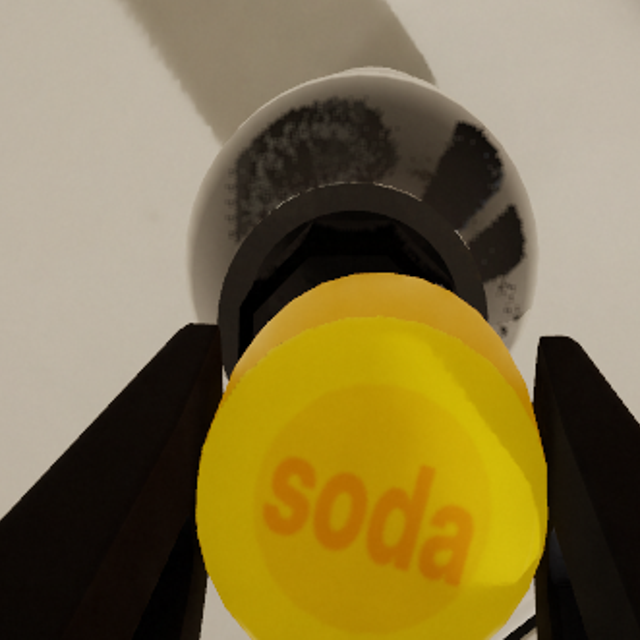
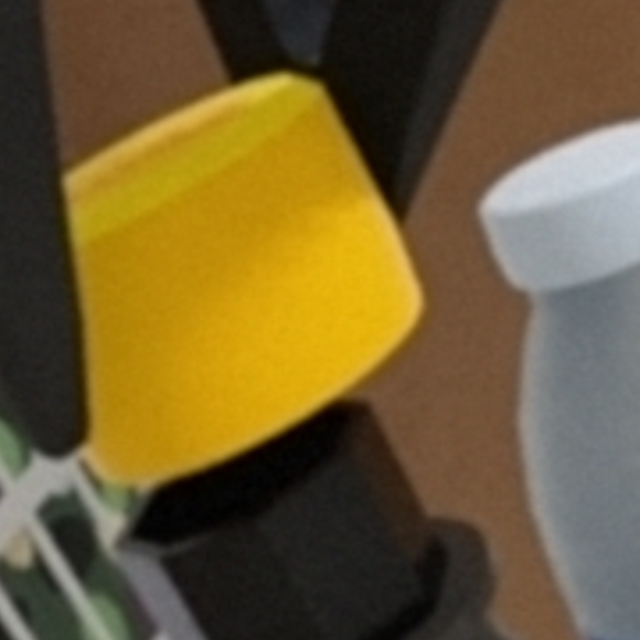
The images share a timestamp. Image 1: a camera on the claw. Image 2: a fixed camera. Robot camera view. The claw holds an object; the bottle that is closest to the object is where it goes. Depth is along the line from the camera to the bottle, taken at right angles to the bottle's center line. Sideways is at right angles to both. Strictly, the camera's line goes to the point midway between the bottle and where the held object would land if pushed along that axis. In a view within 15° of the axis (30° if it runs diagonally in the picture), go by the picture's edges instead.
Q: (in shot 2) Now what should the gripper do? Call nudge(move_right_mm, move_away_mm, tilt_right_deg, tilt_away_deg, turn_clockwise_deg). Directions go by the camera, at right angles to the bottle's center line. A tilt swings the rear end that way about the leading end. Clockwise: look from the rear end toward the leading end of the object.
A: nudge(-4.5, 3.2, 0, 1, 0)
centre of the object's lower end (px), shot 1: (377, 426)
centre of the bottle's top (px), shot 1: (348, 354)
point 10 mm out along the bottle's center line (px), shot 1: (344, 381)
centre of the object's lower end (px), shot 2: (254, 377)
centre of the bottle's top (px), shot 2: (239, 473)
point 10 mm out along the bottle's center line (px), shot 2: (179, 365)
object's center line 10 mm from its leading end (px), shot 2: (194, 263)
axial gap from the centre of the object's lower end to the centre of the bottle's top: 7 mm
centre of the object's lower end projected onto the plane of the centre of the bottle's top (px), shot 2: (296, 455)
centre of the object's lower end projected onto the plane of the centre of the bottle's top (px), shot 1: (378, 403)
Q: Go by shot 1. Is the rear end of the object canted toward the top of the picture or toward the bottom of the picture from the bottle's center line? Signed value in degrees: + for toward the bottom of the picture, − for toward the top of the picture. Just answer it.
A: 0.9
